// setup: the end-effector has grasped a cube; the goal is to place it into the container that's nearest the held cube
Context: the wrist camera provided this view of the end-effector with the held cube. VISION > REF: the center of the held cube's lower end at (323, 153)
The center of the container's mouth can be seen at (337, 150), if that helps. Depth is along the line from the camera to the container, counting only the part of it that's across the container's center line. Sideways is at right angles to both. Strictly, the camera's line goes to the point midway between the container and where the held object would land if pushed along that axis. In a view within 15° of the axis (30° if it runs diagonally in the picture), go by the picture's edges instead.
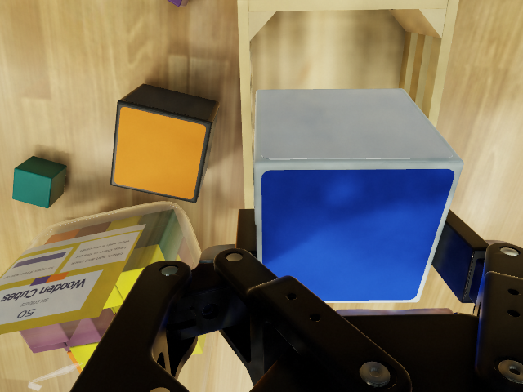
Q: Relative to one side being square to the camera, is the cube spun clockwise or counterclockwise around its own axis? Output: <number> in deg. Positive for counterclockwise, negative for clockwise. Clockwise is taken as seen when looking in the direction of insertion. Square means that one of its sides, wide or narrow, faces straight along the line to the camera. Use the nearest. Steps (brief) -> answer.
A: Across its leading end, its midline runs from (256, 153) to (390, 152)
Square to the camera, that would run from (260, 170) to (391, 134)
So it's rolled about 18° clockwise
Answer: -18
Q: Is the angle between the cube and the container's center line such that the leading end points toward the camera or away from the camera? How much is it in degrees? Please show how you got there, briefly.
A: If it were straight, the cube would be seen about 22° from end-on
It's seen about 30° from end-on
Its tail end leans 30 - 22 = 8° away from the camera, so its leading end points toward the camera
Answer: toward, 8°
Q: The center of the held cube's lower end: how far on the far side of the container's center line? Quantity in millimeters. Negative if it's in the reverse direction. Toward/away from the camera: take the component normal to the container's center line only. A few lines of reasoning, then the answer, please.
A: Leading end at (323, 153), container at (337, 150)
Gap along the axis ≈ 19.5 mm
Pushed straight in, it lands at (318, 141)
Its miss has a component of 16.3 px toward the camera
Scale that way ≈ 1.62 px/mm
Offset = 16.3 / 1.62 = 10.1 mm
Answer: -10.1
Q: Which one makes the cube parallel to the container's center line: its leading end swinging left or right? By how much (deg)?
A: left, 4°
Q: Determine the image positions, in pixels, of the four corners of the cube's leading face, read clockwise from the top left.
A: (255, 88), (403, 87), (379, 206), (257, 207)
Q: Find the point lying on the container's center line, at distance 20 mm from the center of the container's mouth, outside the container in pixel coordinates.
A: (344, 163)
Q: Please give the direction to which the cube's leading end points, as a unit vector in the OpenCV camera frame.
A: [0.00, -0.57, 0.82]
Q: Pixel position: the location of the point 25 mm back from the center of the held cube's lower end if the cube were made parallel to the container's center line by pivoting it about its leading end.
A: (331, 171)
